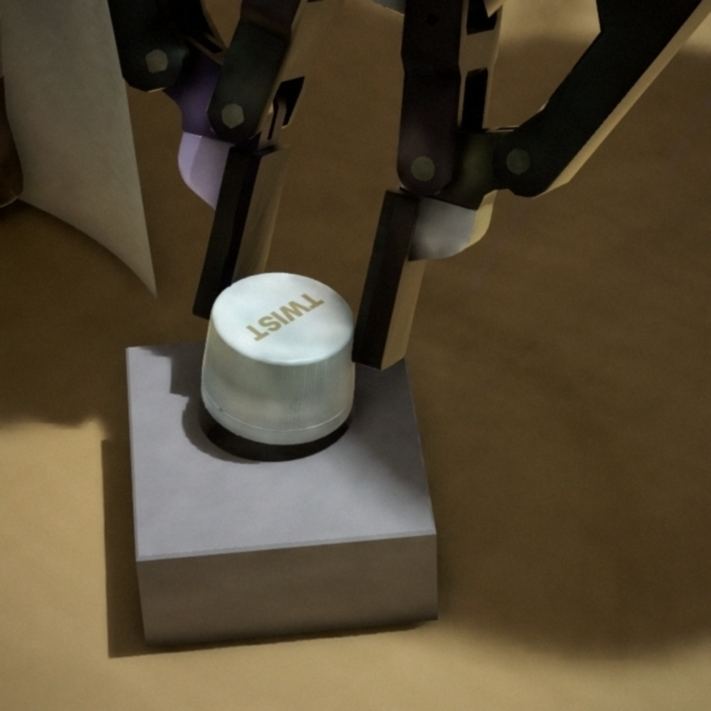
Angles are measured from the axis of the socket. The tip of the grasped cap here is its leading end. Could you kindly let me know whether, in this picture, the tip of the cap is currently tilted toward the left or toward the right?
The tip is tilted toward the left.

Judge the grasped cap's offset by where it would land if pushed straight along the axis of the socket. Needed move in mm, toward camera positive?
0.7 mm
